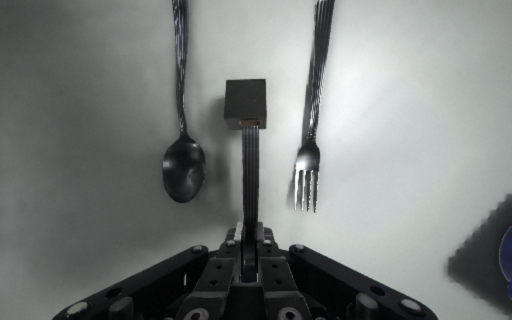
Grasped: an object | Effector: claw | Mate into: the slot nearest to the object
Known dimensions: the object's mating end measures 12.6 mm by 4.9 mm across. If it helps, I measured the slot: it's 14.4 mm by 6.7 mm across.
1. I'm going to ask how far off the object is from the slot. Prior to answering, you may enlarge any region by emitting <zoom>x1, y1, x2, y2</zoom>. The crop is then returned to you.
<zoom>210, 100, 310, 200</zoom>
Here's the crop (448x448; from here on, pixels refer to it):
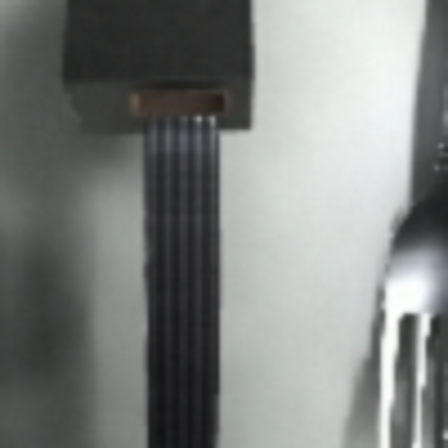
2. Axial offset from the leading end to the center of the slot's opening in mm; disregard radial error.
2.0 mm
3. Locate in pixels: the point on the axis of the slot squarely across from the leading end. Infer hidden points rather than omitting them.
[179, 115]
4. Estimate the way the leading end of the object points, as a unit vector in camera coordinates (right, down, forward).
[0.01, -0.96, -0.27]
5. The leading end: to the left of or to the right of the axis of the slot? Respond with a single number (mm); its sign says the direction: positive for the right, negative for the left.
+0.2
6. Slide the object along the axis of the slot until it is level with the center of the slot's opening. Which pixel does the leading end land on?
[181, 103]
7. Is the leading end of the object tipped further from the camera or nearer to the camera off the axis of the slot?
Nearer
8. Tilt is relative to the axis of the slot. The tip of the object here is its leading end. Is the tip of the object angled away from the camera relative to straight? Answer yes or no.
no
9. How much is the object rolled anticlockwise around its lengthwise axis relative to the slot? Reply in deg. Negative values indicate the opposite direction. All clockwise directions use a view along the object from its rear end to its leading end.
-8
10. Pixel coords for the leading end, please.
[181, 114]
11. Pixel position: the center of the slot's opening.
[180, 104]
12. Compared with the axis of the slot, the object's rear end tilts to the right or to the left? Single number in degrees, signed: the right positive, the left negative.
+1
